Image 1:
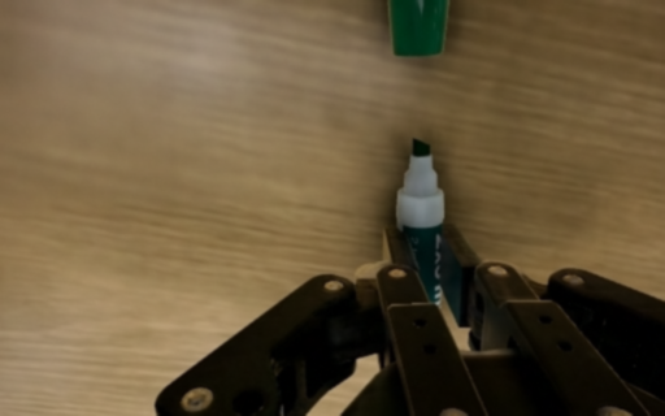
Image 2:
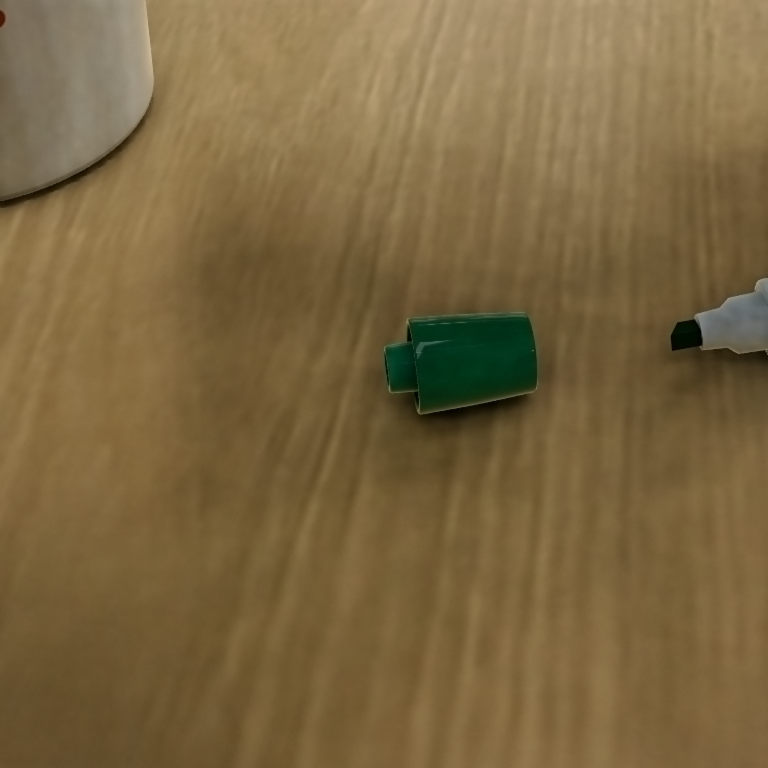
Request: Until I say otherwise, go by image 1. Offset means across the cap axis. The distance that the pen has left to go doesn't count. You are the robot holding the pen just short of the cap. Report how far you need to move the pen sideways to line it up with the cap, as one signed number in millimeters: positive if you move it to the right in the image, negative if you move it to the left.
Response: -0.7 mm
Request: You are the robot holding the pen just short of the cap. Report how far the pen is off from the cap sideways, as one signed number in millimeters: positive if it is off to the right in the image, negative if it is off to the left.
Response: +0.7 mm
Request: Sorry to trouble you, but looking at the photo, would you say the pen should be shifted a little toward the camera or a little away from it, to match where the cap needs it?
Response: toward
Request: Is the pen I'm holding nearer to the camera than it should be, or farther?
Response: It's farther than it should be.
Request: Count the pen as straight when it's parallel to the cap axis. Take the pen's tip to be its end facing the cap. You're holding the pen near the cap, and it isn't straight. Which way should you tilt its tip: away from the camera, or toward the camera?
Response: toward
